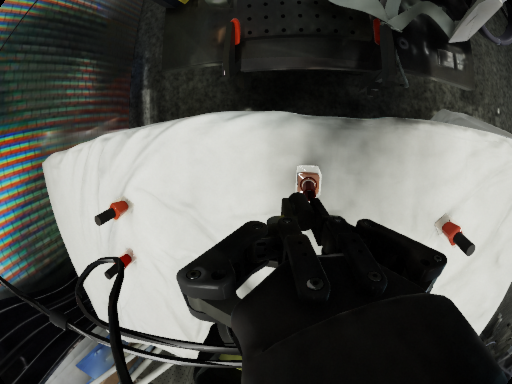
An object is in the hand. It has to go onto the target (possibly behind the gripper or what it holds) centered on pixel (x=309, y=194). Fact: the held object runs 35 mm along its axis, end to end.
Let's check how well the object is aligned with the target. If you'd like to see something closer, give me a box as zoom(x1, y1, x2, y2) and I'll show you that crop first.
zoom(260, 150, 360, 250)
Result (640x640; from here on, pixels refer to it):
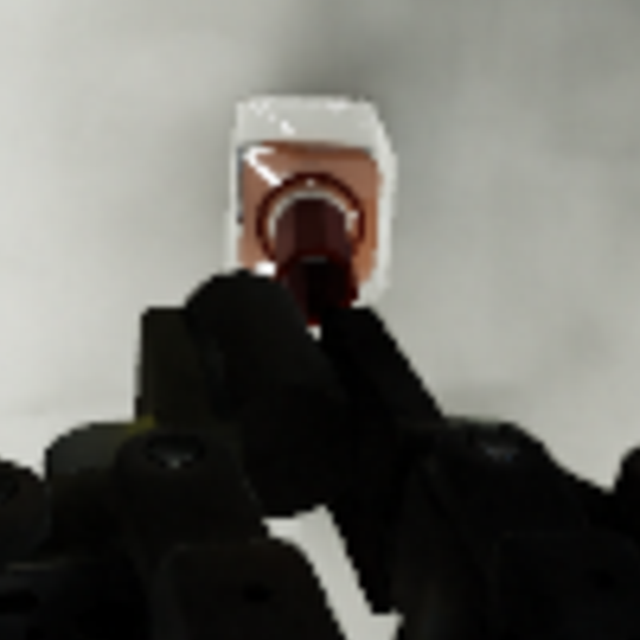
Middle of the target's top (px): (316, 287)
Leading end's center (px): (238, 328)
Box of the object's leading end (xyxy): [175, 268, 300, 385]
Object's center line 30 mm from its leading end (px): (281, 435)
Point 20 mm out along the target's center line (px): (320, 335)
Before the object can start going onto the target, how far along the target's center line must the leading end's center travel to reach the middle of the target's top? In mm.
Unclear at this size: probably 2 to 24 mm. A closer look would help.
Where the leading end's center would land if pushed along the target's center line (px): (241, 282)
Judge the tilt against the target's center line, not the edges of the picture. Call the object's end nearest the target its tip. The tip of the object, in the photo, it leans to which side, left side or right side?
left
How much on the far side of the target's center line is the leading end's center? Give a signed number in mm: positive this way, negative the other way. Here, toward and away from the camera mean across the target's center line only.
-1
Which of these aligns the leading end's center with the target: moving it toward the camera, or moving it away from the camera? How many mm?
Away, 1 mm
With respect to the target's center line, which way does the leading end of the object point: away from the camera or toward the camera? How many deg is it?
Toward, 4 deg
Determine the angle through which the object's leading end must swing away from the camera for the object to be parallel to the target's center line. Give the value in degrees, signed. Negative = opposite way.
4
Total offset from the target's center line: 11 mm
